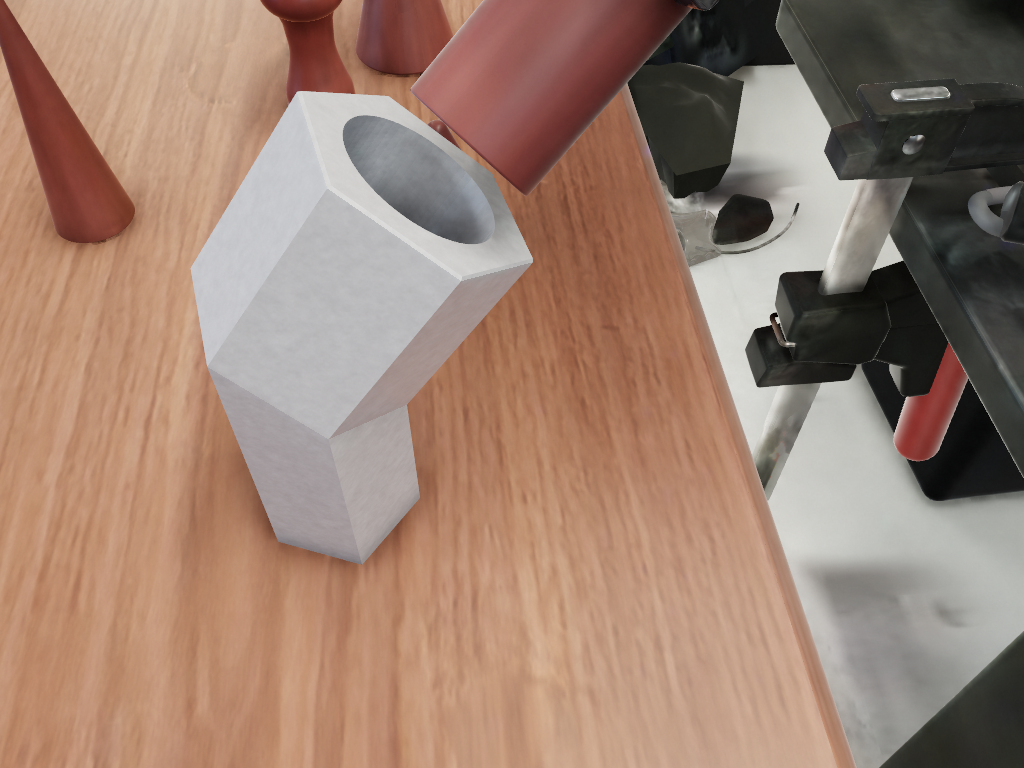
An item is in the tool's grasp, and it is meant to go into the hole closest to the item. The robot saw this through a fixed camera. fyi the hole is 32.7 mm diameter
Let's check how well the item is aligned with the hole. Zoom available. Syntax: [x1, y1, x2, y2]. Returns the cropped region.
[180, 0, 670, 490]
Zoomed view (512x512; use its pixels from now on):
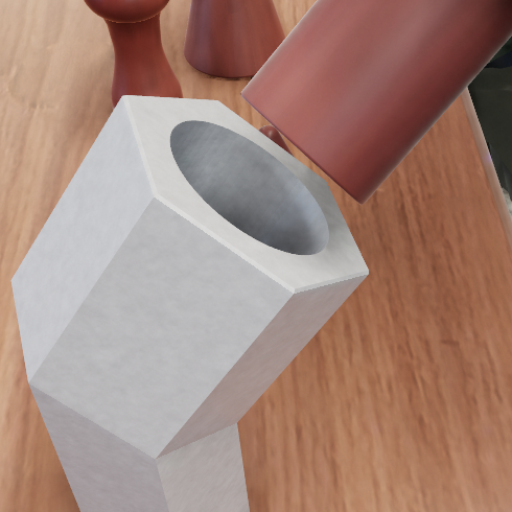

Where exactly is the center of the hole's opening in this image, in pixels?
(253,186)

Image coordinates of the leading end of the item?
(301,151)

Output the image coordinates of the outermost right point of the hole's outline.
(327,244)

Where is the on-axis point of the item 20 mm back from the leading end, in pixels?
(382,56)

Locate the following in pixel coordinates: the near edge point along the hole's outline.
(226,220)

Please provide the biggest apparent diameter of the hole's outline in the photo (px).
193

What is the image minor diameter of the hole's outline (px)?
79

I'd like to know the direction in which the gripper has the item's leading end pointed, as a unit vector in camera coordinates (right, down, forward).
[-0.66, 0.73, 0.17]

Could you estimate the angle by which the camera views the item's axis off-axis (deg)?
90

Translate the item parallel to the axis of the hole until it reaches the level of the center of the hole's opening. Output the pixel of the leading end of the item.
(263,201)

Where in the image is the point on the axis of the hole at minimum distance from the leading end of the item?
(290,136)

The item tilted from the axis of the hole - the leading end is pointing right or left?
Left

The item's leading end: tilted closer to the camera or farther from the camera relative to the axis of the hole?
Closer

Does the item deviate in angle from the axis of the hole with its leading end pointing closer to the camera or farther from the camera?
Closer

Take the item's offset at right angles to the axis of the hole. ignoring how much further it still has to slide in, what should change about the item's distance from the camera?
make it farther

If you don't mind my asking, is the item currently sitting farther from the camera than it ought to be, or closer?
closer
